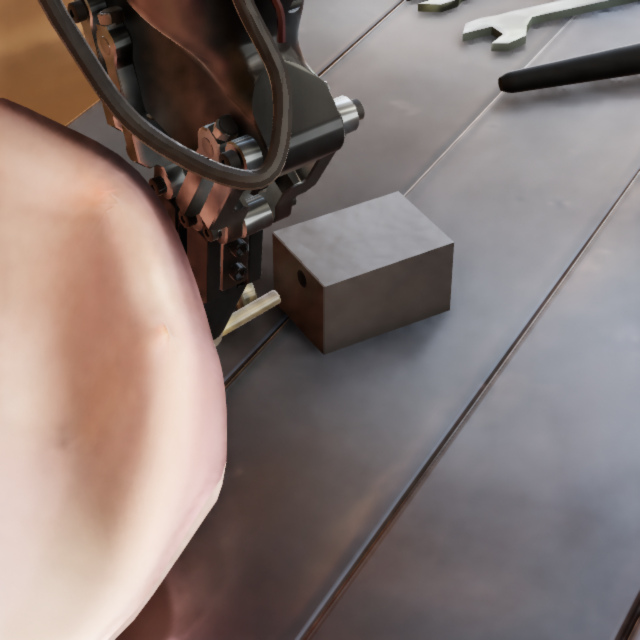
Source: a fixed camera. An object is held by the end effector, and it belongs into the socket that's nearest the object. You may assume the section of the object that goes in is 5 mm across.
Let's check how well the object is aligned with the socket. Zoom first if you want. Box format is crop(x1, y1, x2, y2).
crop(140, 210, 330, 400)
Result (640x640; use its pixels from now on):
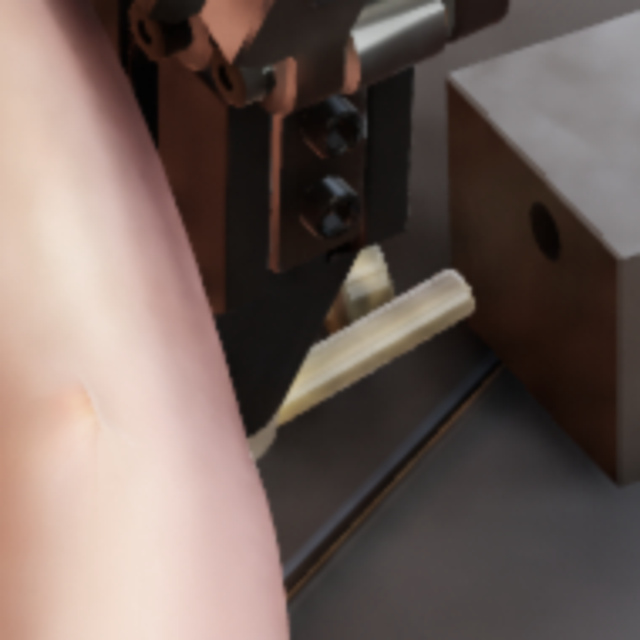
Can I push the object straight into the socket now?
Not yet. Tilt the object's tail end 10.5° toward the top of the picture, pivoting on its leading end. Shift the object 2.8 mm toward the top of the picture and 5.6 mm to the far side. Then guide it straight in.
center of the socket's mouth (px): (545, 231)
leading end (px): (461, 290)
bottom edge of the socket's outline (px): (555, 261)
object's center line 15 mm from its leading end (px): (337, 362)
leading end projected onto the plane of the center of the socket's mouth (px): (575, 251)
